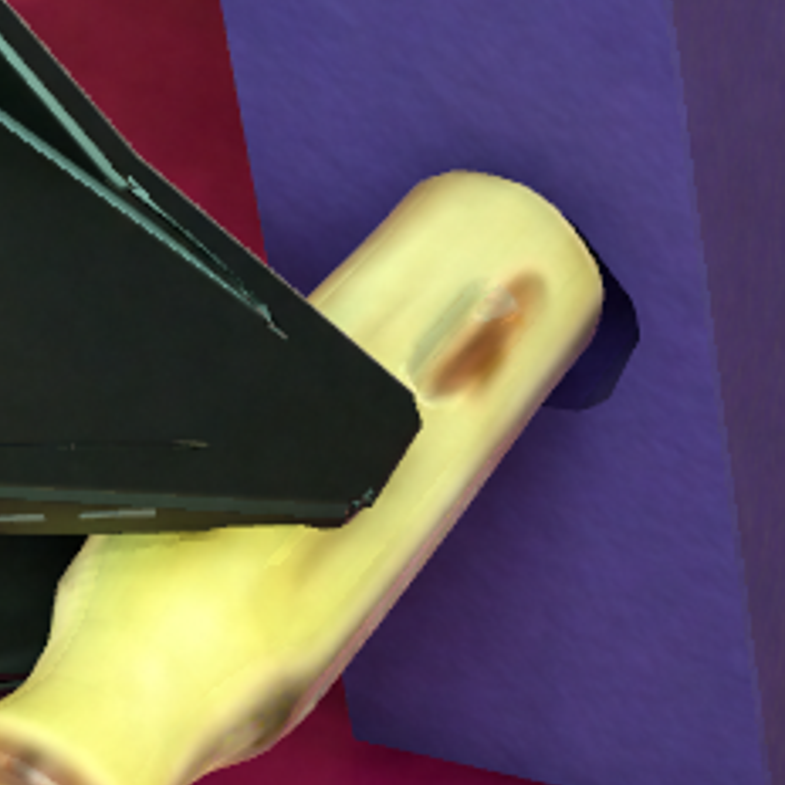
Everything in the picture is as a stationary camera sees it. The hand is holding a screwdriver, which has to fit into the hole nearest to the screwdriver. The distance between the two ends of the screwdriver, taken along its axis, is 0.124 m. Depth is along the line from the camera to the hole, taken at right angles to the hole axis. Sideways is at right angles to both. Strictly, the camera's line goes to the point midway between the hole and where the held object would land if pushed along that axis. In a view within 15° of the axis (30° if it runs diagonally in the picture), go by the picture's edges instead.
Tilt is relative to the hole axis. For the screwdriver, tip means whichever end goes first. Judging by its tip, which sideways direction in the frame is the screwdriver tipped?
Right
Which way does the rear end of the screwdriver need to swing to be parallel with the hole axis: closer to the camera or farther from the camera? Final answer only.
closer
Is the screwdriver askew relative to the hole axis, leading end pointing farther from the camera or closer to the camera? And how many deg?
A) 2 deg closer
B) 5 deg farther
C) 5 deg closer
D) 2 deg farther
C
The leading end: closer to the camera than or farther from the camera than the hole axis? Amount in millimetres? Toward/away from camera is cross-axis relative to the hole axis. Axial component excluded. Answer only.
closer, 5.4 mm
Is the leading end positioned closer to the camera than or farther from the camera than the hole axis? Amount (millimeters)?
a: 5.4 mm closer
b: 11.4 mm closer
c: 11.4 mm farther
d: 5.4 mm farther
a
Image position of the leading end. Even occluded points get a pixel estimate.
[511, 255]
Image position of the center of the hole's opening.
[514, 300]
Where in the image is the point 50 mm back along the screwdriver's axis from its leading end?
[148, 682]
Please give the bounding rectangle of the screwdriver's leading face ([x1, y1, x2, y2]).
[412, 162, 611, 345]
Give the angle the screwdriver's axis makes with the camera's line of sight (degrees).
51 deg
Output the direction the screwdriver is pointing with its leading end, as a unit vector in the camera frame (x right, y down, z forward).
[0.48, -0.62, 0.62]
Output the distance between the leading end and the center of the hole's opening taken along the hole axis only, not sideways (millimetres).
1.7 mm
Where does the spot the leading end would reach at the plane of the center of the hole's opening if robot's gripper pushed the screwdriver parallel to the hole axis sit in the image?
[520, 242]
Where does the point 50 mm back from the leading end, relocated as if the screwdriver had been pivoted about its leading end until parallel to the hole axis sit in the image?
[192, 668]
